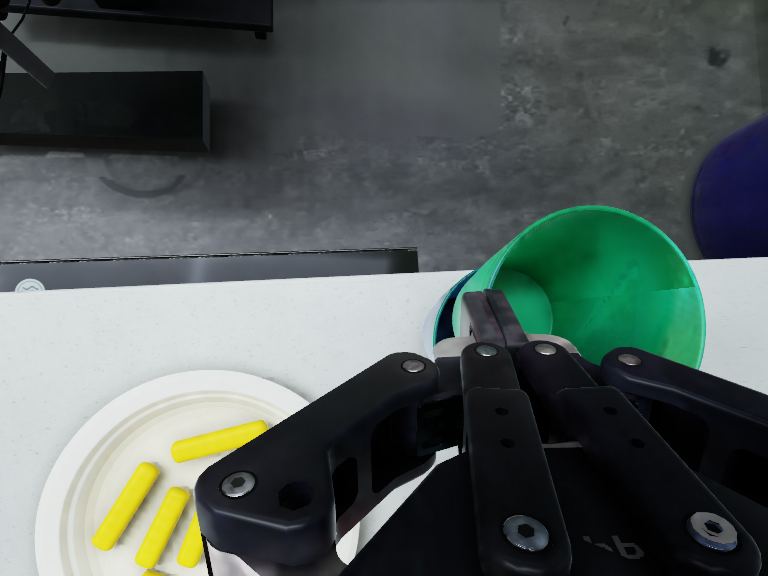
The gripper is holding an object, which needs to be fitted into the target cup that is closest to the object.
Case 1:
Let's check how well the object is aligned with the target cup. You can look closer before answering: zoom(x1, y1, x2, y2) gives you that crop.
zoom(320, 90, 720, 490)
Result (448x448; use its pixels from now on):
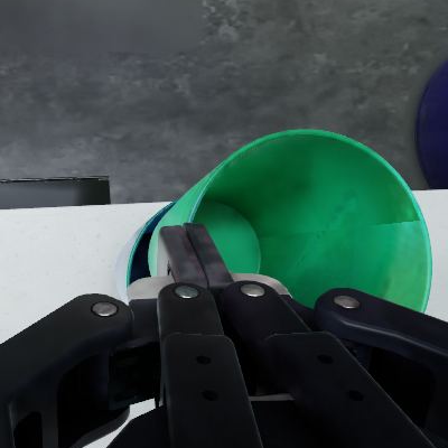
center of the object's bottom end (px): (205, 257)
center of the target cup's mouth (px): (214, 281)
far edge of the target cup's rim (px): (295, 289)
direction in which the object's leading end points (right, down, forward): [-0.14, 0.04, 0.99]
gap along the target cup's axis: 0.003 m
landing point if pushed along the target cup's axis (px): (203, 257)
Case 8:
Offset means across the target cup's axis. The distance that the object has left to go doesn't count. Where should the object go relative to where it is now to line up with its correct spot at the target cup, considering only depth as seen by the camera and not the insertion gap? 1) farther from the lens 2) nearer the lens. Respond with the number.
1
